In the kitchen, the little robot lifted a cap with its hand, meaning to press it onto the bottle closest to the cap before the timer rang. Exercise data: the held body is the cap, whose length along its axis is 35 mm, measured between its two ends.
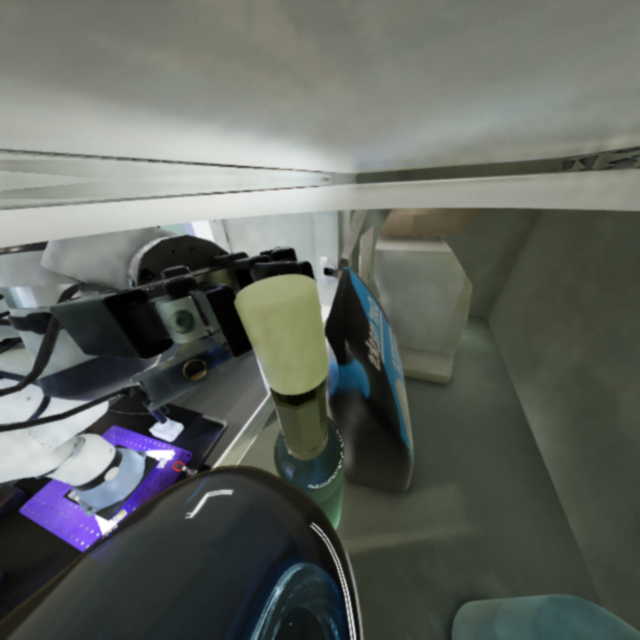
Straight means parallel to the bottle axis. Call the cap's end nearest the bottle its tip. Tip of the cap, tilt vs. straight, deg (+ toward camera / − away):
3°

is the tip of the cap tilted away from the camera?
no

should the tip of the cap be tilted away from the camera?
yes

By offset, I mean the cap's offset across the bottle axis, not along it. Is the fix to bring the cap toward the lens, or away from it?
Toward the lens, 5 mm.

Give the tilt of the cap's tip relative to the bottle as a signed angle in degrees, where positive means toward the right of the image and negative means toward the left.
+4°

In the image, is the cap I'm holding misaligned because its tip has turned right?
Yes

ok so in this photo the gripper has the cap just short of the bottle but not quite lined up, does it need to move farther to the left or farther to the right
farther to the left

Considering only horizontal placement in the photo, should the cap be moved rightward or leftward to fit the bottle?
It should be moved leftward.
